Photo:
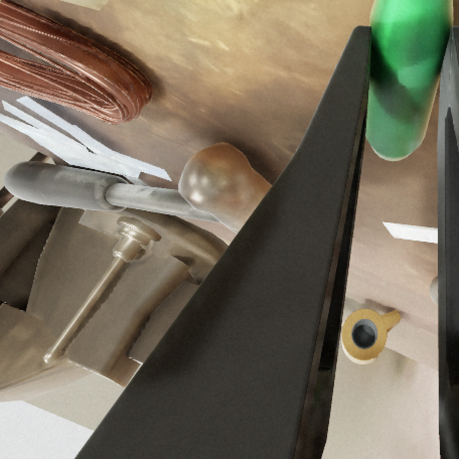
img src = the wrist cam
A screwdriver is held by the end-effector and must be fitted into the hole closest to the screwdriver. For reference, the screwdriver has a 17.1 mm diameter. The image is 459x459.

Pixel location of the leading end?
(392, 143)

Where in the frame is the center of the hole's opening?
(364, 333)

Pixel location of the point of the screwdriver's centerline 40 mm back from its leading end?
(405, 58)

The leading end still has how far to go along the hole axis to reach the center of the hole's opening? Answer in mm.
Can't tell exactly from nearly end-on: about 228 to 266 mm. A look from the side would settle it.

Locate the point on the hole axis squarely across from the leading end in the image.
(402, 165)

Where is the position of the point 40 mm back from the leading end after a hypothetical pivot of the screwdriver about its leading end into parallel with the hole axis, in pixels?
(408, 50)

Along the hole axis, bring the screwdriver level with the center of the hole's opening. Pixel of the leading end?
(361, 322)

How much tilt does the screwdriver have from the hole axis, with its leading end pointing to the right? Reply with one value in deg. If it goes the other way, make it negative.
1

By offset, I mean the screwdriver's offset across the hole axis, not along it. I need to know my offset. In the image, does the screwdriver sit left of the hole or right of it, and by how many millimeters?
Left of it, 2.7 mm

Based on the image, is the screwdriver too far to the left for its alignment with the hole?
Yes

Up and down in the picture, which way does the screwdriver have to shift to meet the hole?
Down

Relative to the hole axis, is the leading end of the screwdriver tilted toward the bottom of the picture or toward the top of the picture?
Up

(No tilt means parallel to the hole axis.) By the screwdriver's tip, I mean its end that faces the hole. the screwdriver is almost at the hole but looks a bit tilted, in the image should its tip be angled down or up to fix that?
its tip should be angled down.
